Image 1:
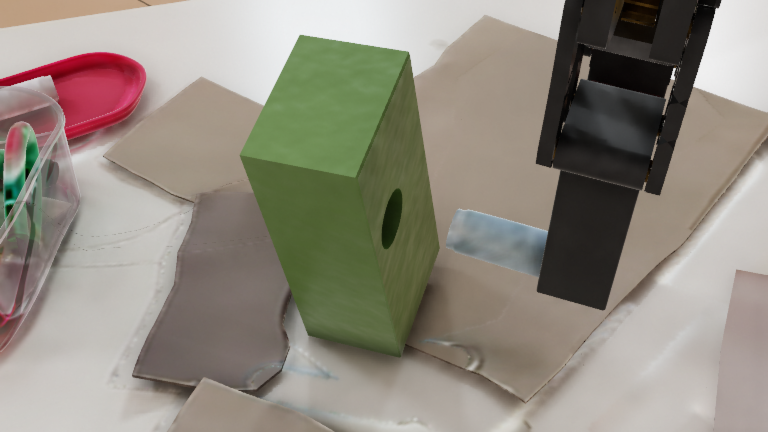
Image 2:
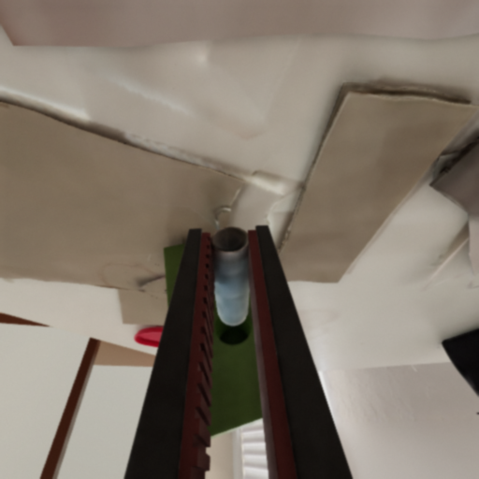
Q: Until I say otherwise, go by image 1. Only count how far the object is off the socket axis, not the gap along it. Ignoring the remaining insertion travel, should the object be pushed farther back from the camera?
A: Yes.
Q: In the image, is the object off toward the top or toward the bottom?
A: Top
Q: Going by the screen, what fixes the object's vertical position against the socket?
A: Bring it lower
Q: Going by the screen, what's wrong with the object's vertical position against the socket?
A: It's high
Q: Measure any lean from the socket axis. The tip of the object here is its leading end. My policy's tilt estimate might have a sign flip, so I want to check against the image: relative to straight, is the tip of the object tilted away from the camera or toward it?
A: The tip is tilted toward the camera.
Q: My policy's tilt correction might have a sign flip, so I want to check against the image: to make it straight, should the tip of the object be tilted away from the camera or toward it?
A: The tip should be tilted away from the camera.
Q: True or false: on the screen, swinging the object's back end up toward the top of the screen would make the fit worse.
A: False
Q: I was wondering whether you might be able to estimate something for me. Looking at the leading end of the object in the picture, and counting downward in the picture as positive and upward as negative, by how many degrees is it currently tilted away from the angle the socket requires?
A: -4°
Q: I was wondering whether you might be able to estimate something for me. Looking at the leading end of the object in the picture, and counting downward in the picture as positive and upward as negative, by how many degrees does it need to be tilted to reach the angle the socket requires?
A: +4°
